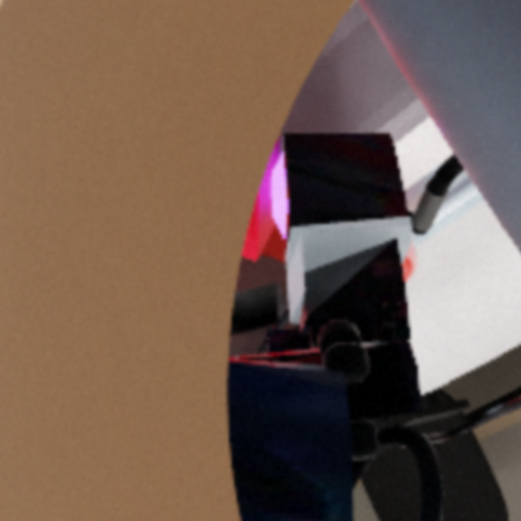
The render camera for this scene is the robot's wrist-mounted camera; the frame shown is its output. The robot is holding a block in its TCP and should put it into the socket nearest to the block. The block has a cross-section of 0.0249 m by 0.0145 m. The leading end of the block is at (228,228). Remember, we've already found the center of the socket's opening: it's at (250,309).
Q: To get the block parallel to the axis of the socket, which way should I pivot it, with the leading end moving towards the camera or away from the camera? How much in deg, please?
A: 0°

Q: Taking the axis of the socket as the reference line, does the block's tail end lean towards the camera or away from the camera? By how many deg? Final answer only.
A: 0°

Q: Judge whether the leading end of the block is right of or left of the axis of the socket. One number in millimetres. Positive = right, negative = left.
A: -4.8

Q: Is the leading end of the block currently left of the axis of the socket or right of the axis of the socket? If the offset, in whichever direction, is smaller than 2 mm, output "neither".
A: Left

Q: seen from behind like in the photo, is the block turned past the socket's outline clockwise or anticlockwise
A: clockwise

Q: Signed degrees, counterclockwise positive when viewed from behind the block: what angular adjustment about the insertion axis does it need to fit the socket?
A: +38

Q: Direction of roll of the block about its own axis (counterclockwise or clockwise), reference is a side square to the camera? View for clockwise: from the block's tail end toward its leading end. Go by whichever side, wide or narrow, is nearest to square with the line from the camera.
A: Clockwise
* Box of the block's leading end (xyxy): [181, 195, 276, 263]
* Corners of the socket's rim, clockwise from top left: (211,298), (278,282), (289,320), (221,337)
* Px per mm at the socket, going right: 2.5

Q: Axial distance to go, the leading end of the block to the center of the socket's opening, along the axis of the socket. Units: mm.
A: Hard to tell at this size: about 45 to 71 mm. A closer look would settle it.
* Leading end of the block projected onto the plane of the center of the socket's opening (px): (237,309)
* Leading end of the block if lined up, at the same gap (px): (244,228)
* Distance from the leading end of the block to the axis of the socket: 4.9 mm
